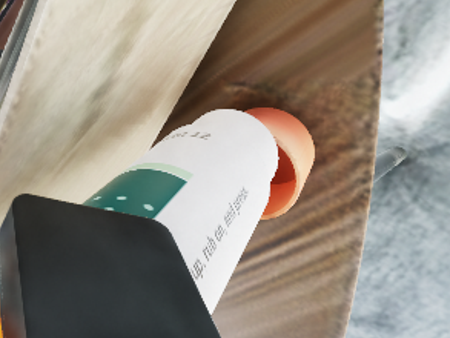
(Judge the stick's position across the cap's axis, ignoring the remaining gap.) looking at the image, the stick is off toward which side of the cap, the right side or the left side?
the left side
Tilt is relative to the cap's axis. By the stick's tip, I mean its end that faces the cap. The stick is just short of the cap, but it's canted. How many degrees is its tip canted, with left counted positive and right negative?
+2°
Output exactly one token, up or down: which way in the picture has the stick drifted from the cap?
up
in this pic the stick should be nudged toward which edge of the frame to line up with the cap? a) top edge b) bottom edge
b
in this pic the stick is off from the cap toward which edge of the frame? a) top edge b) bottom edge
a
